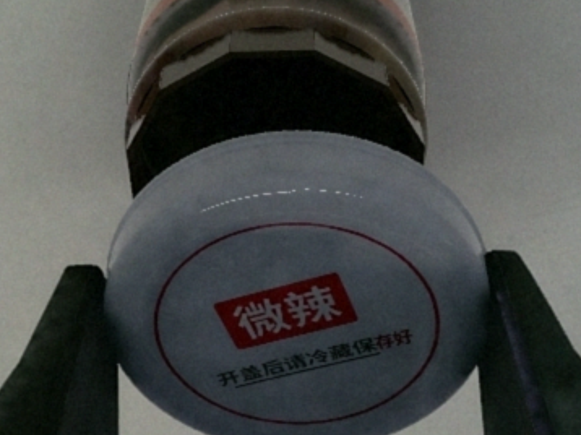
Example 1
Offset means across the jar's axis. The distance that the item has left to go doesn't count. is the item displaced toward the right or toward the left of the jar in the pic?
toward the right
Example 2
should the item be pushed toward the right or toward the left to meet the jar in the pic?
toward the left
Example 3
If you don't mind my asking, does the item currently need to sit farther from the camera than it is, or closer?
closer
